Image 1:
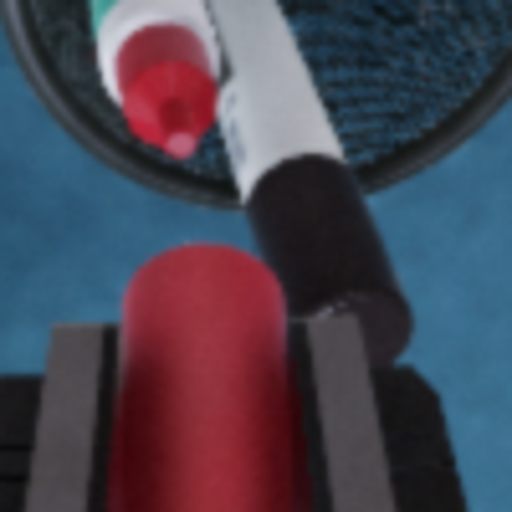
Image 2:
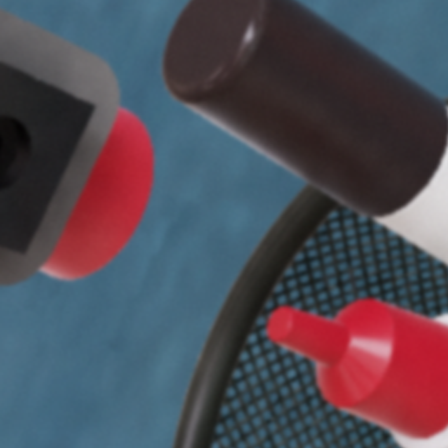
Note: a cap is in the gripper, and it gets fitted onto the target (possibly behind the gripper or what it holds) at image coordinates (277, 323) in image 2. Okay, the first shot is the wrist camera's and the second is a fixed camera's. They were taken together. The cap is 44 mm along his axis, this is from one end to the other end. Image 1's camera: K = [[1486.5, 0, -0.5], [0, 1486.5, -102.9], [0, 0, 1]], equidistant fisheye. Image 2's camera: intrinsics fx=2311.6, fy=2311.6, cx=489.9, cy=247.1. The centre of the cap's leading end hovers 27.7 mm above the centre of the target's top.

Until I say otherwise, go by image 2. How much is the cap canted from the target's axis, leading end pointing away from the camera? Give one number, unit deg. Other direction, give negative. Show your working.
If it were straight, the cap would be seen about 61° from end-on
It's seen about 52° from end-on
Its rear end leans 61 - 52 = 9° towards the camera, so its leading end points away from the camera
Final answer: 9

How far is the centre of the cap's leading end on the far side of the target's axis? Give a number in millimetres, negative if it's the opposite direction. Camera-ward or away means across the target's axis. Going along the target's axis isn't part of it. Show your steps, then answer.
Image 2: leading end at (91, 193), target at (277, 323)
Image 1: leading end at (202, 309), target at (182, 144)
Let g be the gap along the axis, d the offset away from image 2's camera, and s the offset downward in image 2
s ≈ -5.2 mm
In image 2 it looks 21.4 mm out along the axis: 0.82 g + 0.57 d + 0.01 s = 21.4
In image 1 it looks -3.4 mm across the axis (right is positive): 0.98 d + 0.19 s = -3.4
Solving: g = 27.9 mm, d = -2.5 mm
Final answer: -2.5
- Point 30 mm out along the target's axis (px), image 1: (226, 277)
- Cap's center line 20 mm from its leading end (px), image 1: (206, 429)
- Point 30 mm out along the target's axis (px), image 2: (39, 230)
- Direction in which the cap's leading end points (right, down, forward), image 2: [0.61, 0.30, 0.73]
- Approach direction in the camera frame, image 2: [0.71, 0.32, 0.63]
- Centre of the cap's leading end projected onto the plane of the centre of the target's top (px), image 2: (308, 282)
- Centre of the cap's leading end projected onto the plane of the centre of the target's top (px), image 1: (165, 184)

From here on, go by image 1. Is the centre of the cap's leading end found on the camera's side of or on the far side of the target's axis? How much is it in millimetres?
Far side, 4.7 mm
